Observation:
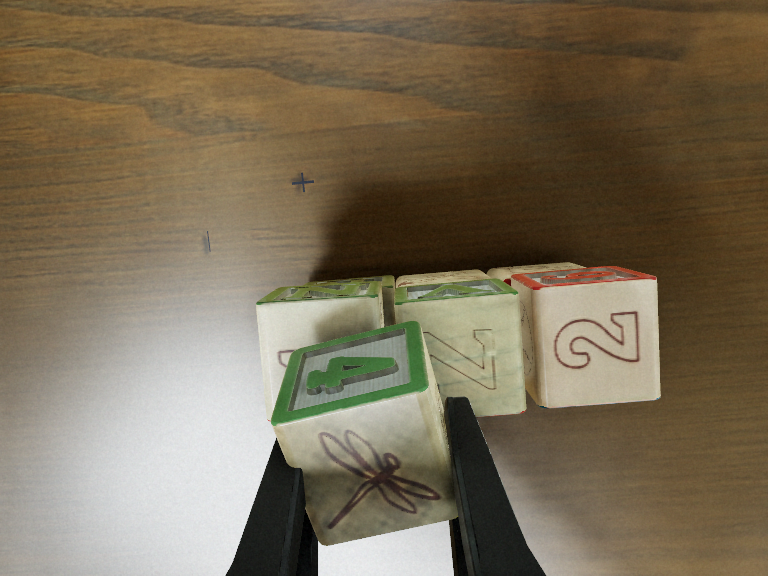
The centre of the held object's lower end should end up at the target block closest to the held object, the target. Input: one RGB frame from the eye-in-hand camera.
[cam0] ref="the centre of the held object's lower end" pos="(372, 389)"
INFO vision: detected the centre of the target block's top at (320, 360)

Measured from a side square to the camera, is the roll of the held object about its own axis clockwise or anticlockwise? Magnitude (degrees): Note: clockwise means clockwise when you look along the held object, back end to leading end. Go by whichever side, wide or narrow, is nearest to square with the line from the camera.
17° anticlockwise
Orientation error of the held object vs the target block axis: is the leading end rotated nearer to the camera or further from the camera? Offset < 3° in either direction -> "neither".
Nearer
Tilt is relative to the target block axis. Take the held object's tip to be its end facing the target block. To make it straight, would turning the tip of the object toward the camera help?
No
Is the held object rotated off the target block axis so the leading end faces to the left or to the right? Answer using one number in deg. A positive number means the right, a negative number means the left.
-5
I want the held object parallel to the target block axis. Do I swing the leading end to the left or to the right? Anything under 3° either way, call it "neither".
Right
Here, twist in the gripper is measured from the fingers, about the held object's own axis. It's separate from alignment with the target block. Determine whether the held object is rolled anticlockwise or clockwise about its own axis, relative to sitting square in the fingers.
Anticlockwise
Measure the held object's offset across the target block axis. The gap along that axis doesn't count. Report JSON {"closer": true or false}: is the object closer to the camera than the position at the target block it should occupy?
{"closer": false}
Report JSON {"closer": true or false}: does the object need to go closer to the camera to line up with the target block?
{"closer": true}
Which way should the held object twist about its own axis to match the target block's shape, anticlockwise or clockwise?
Clockwise
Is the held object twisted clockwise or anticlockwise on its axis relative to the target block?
Anticlockwise
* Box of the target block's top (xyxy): [255, 294, 384, 424]
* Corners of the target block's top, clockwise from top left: (255, 302), (376, 294), (384, 417), (266, 424)
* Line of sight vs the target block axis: 16°
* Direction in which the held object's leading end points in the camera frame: [0.00, -0.37, 0.93]
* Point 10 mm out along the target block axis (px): (315, 371)
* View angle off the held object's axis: 31°
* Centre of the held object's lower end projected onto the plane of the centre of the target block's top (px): (373, 382)
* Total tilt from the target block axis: 14°
